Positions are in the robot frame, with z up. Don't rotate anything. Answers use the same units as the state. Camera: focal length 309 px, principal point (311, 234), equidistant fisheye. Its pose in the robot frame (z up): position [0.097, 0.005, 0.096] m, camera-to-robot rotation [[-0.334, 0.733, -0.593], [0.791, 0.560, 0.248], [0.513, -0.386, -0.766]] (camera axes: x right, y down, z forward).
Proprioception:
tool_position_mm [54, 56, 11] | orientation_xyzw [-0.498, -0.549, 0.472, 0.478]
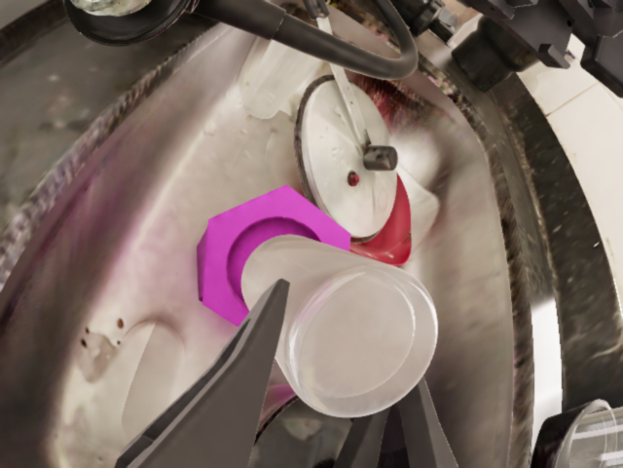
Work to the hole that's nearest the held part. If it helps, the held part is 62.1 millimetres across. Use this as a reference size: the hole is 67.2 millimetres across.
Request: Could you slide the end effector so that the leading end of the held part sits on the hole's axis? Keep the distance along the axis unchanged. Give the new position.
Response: [51, 45, 13]
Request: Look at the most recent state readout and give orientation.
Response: [-0.498, -0.549, 0.472, 0.478]
